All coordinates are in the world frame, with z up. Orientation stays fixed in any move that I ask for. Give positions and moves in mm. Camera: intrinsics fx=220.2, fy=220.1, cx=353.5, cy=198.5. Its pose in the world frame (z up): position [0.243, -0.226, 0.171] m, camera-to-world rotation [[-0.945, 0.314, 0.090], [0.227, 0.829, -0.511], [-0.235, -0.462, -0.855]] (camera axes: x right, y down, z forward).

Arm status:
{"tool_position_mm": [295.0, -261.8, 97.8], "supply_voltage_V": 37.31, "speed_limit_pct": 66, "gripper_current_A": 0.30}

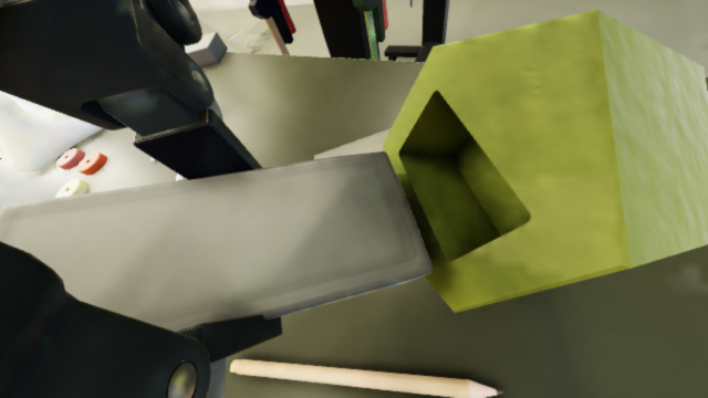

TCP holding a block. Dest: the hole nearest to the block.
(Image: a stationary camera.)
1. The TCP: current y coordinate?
-261.8 mm
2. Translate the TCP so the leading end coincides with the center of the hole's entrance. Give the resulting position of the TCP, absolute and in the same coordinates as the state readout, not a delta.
[277.4, -264.3, 116.4]
